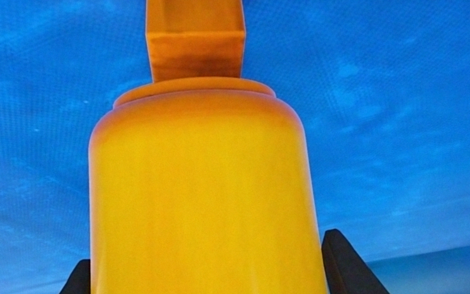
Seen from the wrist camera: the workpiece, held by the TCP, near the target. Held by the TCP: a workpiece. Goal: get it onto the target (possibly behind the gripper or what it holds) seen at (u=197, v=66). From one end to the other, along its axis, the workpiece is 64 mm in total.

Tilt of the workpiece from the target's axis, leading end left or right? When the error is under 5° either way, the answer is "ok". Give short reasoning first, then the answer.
Leading end at (195, 103)
30 mm back along its center line: (206, 230)
If it were straight, that would be at (201, 222)
The difference has a component of 4.1 px right
At about 4.64 px/mm, that's 4.1 / 4.64 = 0.9 mm
Its tail end leans asin(0.9 / 30) = 2° that way, so its leading end points left
Answer: ok
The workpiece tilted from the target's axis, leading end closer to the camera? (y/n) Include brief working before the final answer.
If it were straight, the workpiece would be seen about 54° from end-on
It's seen about 74° from end-on
Its tail end leans 74 - 54 = 20° farther from the camera, so its leading end points closer to the camera
Answer: yes
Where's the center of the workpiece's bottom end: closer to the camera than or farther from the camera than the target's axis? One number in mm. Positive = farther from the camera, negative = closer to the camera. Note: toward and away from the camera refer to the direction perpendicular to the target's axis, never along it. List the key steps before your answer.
Leading end at (195, 103), target at (197, 66)
Gap along the axis ≈ 18.0 mm
Pushed straight on, it lands at (193, 46)
Its miss has a component of 20.0 px closer to the camera
Scale that way ≈ 2.56 px/mm
Offset = 20.0 / 2.56 = 7.8 mm
Answer: -7.8
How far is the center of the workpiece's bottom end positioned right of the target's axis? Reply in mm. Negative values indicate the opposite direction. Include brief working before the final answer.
Leading end at (195, 103), target at (197, 66)
Gap along the axis ≈ 18.0 mm
Pushed straight on, it lands at (193, 46)
Its miss has a component of 2.9 px left
Scale that way ≈ 3.75 px/mm
Offset = 2.9 / 3.75 = 0.8 mm
Answer: -0.8
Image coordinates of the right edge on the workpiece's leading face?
(274, 97)
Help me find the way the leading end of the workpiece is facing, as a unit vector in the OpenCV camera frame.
[-0.09, -0.98, 0.16]
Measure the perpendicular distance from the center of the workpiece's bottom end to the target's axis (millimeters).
7.8 mm
